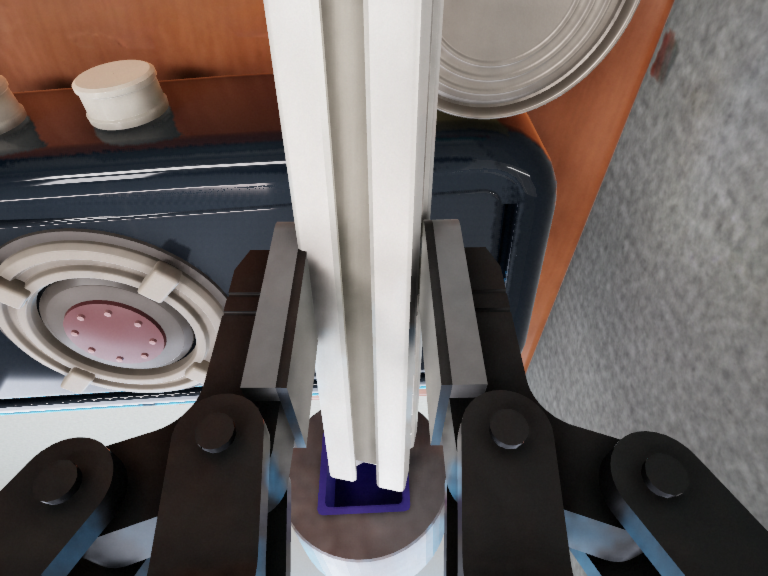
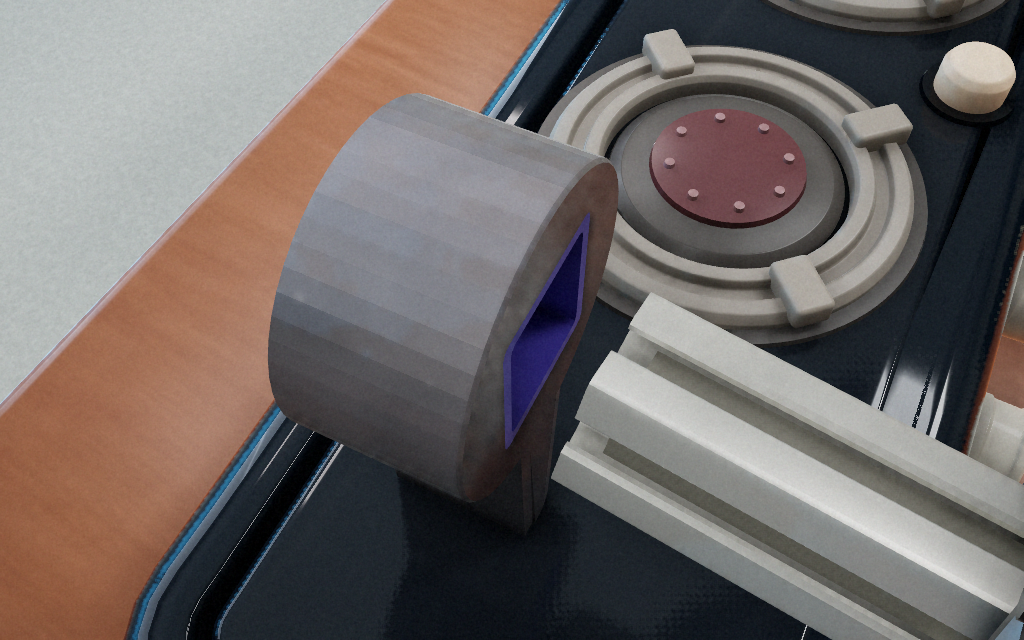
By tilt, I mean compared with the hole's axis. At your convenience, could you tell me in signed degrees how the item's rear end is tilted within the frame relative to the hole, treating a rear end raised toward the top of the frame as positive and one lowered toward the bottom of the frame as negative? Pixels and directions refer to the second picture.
-6°

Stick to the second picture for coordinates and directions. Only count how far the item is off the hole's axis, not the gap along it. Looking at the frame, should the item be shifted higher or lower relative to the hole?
Higher

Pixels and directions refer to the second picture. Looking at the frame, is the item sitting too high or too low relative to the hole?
Too low

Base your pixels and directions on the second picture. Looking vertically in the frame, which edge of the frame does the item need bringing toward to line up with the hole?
The top edge

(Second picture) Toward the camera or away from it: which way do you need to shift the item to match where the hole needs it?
Away

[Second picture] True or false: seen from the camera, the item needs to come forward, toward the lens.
False

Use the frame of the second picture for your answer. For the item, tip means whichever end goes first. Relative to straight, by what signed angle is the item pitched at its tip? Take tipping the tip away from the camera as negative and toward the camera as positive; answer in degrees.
+3°
